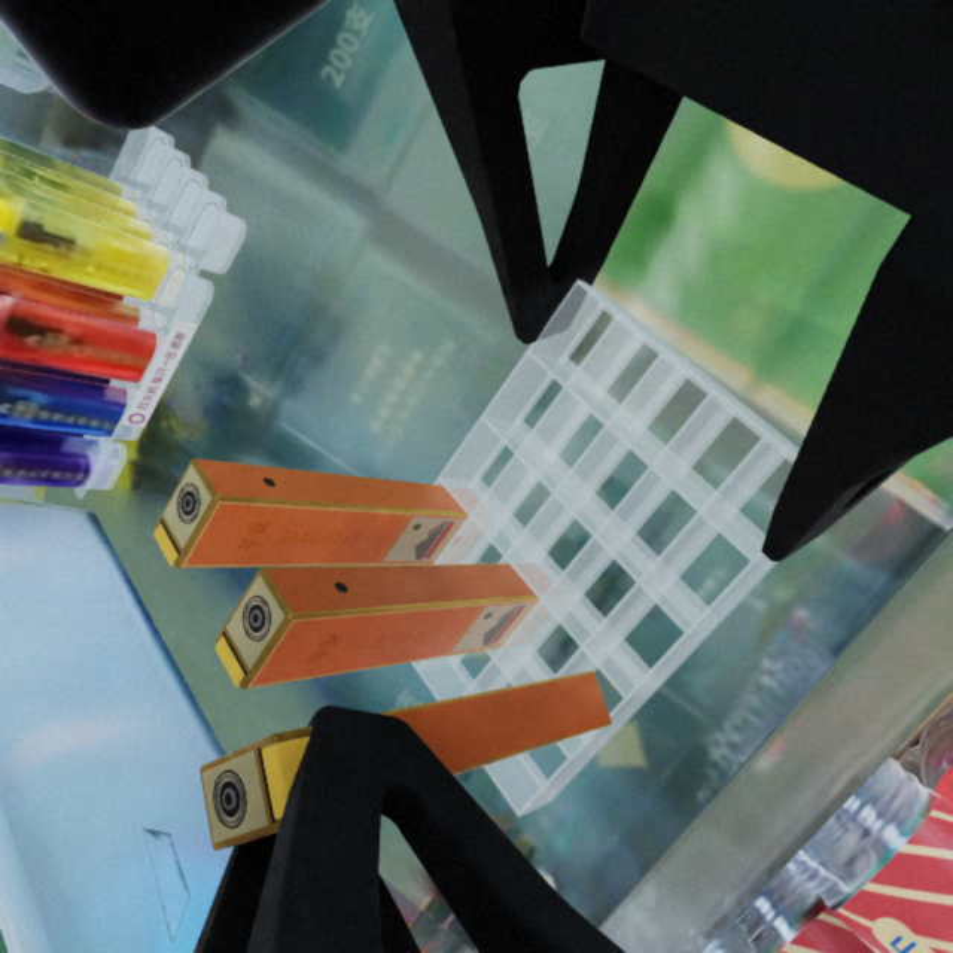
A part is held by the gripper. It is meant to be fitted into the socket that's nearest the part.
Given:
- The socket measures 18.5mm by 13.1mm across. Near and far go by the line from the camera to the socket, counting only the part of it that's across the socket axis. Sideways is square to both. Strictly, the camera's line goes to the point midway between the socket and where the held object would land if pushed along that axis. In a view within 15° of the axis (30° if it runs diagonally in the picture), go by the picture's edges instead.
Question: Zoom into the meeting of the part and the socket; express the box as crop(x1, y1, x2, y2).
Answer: crop(410, 600, 690, 880)
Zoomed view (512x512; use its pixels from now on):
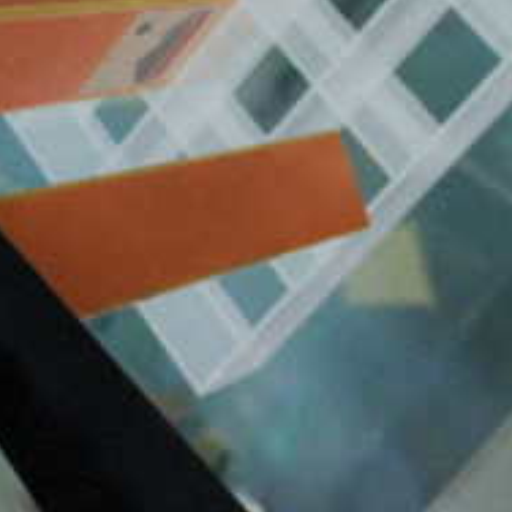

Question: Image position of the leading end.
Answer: (294, 197)

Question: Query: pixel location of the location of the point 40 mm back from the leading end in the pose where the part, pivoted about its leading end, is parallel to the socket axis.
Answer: (74, 264)

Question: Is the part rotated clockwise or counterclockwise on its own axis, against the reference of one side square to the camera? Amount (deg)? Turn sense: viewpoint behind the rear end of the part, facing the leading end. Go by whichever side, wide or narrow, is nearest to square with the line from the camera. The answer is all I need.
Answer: counterclockwise, 4°

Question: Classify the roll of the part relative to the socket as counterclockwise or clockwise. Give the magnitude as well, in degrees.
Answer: clockwise, 24°

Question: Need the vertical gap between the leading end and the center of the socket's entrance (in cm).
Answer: 0.2 cm

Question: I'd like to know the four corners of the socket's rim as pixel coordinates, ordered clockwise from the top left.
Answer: (315, 91), (391, 179), (293, 285), (224, 196)

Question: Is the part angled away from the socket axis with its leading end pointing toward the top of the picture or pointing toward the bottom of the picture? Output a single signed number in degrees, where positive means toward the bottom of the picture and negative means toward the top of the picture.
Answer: 1

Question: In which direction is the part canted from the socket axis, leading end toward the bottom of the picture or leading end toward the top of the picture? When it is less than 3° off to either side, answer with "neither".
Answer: neither

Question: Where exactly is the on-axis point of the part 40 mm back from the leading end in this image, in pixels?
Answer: (68, 257)

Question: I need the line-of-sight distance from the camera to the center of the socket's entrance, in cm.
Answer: 17.4 cm

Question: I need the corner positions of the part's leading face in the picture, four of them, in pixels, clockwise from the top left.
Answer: (220, 171), (338, 126), (374, 226), (251, 266)

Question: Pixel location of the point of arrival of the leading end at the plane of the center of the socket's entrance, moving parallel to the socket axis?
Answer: (304, 194)

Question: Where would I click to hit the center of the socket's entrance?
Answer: (304, 188)
